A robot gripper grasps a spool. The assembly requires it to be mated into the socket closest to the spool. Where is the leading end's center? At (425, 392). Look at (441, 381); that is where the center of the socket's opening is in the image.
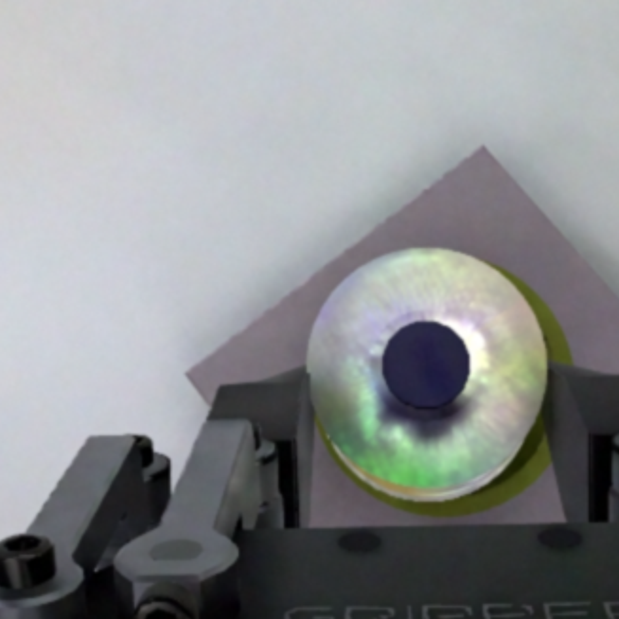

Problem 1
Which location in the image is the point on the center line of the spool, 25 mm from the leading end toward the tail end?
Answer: (425, 367)
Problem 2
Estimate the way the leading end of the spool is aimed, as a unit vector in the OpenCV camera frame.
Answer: [0.07, 0.31, 0.95]
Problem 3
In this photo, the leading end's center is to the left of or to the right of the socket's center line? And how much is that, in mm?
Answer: left, 3.0 mm
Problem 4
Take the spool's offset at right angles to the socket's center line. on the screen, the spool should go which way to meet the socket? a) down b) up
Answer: b
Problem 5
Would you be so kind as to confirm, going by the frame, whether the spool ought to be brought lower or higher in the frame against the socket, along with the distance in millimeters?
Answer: Higher, 3.5 mm
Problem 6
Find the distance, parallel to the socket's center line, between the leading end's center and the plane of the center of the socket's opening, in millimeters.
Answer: Can't tell exactly when looking along the axis: about 2 to 28 mm. A look from the side would settle it.
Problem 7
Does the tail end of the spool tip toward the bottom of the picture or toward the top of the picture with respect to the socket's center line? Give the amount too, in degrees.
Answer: down, 1°
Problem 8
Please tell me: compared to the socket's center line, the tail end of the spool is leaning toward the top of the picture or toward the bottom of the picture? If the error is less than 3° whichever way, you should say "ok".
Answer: ok
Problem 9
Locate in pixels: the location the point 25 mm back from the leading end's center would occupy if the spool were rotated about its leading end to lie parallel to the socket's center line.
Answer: (427, 364)
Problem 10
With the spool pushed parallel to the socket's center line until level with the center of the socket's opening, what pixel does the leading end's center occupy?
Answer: (425, 400)
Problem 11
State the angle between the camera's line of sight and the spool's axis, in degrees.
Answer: 9°
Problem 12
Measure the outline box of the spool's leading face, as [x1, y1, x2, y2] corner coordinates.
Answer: [319, 288, 532, 501]
